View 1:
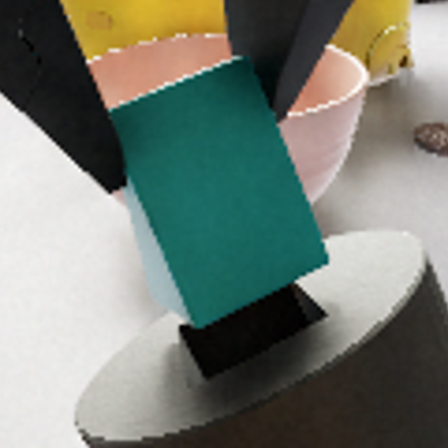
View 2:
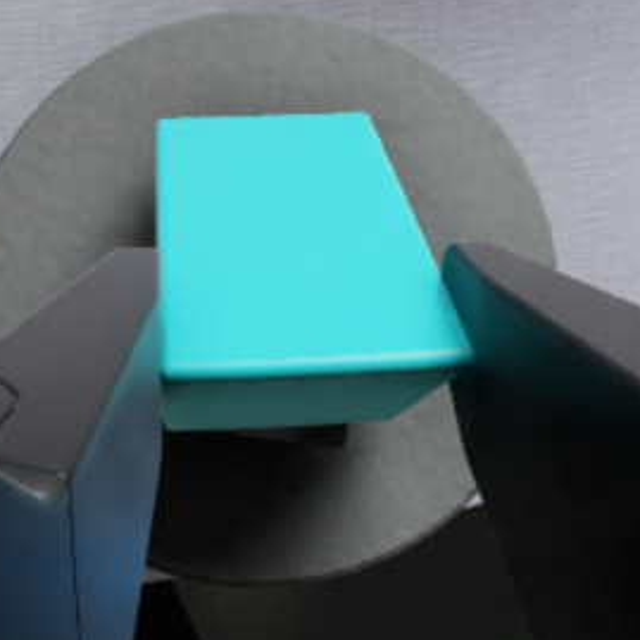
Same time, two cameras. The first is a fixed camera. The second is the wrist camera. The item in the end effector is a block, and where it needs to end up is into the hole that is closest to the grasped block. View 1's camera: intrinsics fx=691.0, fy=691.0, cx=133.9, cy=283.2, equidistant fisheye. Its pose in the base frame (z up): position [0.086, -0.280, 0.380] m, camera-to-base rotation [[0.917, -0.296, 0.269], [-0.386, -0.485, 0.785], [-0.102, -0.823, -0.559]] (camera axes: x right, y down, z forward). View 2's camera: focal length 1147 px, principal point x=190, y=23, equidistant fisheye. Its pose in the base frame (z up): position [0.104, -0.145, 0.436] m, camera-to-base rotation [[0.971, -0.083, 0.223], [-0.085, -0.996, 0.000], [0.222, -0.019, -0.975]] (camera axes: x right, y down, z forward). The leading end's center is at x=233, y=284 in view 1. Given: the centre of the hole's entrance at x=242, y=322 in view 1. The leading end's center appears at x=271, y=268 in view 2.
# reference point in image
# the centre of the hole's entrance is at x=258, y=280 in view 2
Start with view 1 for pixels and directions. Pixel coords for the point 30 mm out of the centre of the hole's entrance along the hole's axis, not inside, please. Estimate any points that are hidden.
x=175, y=195

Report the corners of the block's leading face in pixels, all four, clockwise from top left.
x=152, y=300, x=259, y=249, x=334, y=263, x=197, y=331

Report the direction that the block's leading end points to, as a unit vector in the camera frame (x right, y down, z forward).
[0.40, 0.90, 0.17]

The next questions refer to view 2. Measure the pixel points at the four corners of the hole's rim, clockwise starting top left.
x=178, y=122, x=383, y=148, x=344, y=449, x=122, y=416

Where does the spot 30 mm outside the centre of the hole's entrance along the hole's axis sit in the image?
x=252, y=213

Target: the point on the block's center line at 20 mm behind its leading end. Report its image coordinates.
x=285, y=220

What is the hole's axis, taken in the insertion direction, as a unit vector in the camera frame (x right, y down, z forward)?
[0.07, 0.45, 0.89]

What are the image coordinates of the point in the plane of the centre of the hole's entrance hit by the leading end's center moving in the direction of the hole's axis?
x=272, y=284

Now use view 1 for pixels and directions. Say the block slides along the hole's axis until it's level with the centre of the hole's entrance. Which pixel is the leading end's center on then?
x=250, y=318

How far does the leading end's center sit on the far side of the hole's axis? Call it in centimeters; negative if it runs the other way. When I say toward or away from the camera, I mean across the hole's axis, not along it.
-0.03

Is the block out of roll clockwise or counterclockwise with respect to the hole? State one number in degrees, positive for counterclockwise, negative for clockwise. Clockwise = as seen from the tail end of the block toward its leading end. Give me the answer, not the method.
12

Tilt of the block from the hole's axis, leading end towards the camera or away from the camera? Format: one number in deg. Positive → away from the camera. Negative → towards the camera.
-1

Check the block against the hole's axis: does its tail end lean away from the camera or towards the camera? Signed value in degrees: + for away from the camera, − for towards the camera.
1

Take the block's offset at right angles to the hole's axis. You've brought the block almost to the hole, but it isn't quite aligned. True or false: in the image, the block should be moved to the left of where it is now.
True

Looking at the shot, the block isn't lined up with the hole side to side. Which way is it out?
Right

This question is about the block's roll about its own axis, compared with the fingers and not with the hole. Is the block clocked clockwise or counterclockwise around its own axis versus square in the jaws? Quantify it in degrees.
counterclockwise, 1 deg

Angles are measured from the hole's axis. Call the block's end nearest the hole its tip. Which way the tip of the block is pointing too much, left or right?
It points too much to the left.

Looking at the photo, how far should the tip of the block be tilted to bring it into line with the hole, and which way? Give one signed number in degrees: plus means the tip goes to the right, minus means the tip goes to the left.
5°

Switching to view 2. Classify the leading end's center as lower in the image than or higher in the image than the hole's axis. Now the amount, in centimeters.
lower, 0.06 cm

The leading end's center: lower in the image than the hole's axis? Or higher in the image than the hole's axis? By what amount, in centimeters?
lower, 0.06 cm

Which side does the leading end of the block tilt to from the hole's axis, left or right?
left
